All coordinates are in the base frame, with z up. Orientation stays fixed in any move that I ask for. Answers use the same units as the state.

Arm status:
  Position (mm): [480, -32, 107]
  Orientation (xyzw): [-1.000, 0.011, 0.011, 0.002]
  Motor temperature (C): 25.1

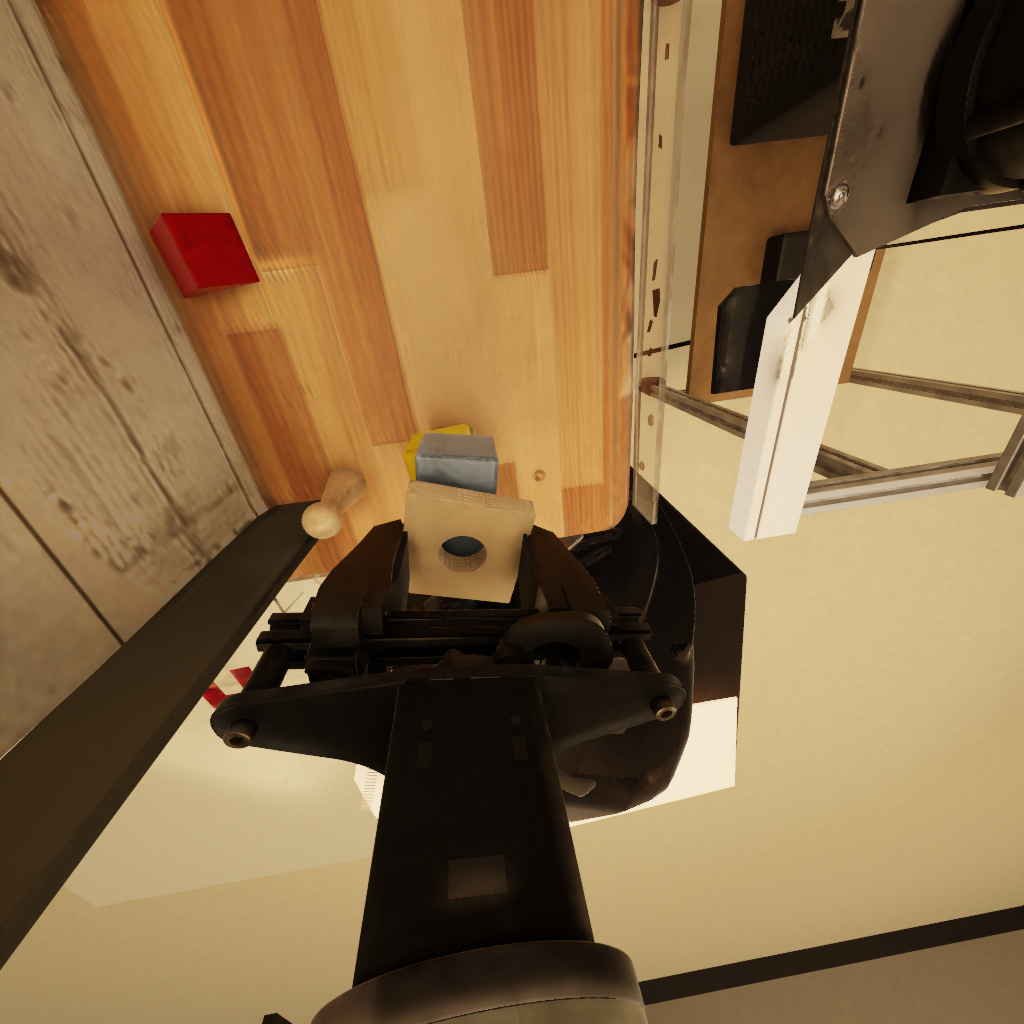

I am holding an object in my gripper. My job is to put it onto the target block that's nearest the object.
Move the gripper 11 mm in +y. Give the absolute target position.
[480, -21, 107]

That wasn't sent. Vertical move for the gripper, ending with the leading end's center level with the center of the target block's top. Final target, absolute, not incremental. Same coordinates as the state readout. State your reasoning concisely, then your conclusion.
Now at [480, -32, 107]
Move by [0, 0, -5]
x: 480 + 0 = 480
y: -32 + 0 = -32
z: 107 - 5 = 102
Answer: [480, -32, 102]
